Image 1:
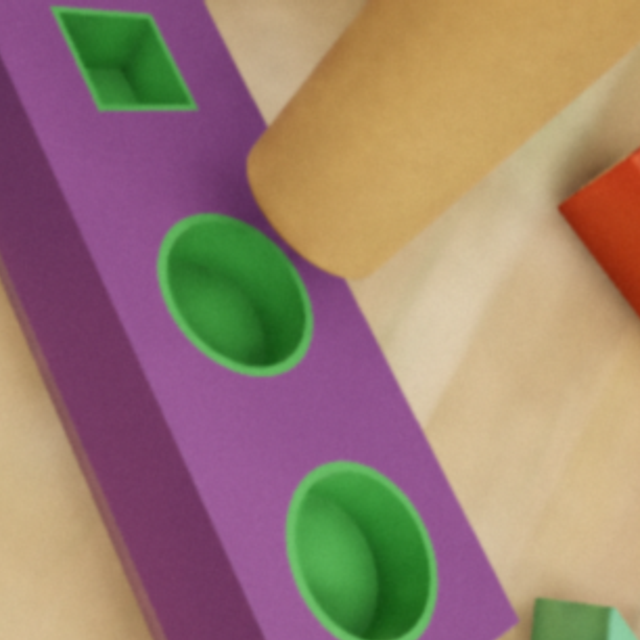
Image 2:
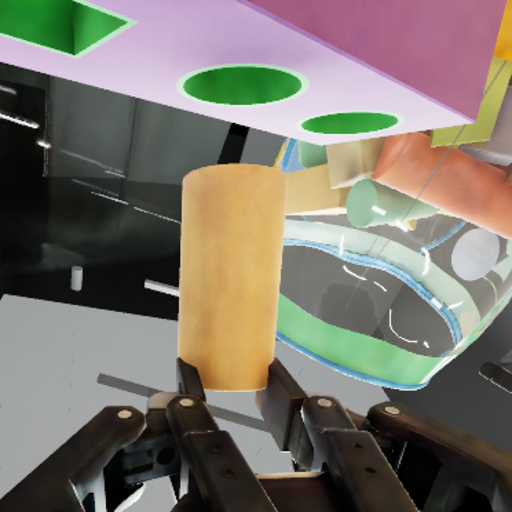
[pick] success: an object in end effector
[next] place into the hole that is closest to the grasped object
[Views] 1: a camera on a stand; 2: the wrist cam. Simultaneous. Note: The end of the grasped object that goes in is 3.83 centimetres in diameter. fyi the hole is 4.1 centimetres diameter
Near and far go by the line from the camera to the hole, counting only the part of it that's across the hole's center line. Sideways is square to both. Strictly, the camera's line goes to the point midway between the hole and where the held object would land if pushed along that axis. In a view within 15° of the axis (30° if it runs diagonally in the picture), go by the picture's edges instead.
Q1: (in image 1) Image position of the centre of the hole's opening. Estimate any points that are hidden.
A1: (239, 292)

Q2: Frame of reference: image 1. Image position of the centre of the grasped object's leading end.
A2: (314, 210)

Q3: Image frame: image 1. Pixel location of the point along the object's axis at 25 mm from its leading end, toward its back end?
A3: (400, 121)

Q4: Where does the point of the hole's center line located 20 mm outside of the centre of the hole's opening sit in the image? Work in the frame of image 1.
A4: (287, 246)

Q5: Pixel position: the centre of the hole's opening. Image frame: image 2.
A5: (241, 88)

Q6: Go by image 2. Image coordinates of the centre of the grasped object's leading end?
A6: (234, 179)

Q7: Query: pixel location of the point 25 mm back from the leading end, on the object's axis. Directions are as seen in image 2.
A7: (231, 251)

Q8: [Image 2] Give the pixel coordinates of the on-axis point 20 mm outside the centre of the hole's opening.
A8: (236, 154)

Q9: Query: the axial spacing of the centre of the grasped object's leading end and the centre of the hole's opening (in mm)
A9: 28.7 mm

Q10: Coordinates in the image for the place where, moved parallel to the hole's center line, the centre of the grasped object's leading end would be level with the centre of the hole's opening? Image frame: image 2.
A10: (242, 84)

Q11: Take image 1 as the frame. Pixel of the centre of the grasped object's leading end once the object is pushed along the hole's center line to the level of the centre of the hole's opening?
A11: (242, 280)

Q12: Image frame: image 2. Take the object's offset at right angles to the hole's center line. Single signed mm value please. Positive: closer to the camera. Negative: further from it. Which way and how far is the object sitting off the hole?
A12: 4.2

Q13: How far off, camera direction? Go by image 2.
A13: 4.2 mm too close to the camera.

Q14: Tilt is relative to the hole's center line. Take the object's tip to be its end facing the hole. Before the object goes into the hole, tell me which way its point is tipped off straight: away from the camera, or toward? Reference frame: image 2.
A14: Away

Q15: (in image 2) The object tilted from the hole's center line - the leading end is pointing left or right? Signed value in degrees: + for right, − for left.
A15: -2

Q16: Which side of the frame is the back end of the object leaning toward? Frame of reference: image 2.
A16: Right

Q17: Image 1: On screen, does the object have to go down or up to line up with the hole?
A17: Down

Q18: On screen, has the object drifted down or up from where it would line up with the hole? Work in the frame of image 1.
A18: Up
